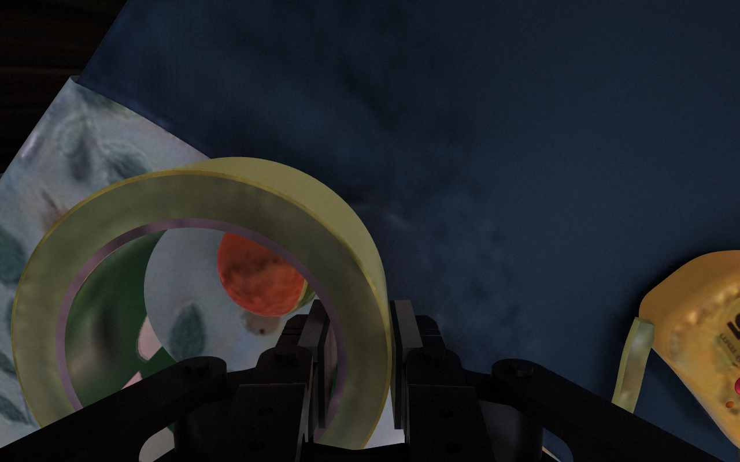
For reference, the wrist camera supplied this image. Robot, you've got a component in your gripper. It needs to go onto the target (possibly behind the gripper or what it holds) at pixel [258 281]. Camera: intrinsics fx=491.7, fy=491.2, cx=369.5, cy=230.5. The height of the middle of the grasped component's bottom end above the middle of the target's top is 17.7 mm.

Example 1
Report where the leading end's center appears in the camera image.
[245, 299]
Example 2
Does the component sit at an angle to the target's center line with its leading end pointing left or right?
left
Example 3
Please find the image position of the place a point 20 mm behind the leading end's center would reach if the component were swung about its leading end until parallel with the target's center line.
[227, 324]
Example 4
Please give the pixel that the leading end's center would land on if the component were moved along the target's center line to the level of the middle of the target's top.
[258, 281]
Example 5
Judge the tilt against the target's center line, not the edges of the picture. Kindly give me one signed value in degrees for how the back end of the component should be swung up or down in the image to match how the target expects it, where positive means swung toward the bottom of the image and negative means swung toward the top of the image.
+4°
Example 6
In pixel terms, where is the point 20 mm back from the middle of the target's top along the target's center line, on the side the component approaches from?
[243, 302]
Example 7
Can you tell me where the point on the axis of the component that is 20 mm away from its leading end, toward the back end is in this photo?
[230, 321]
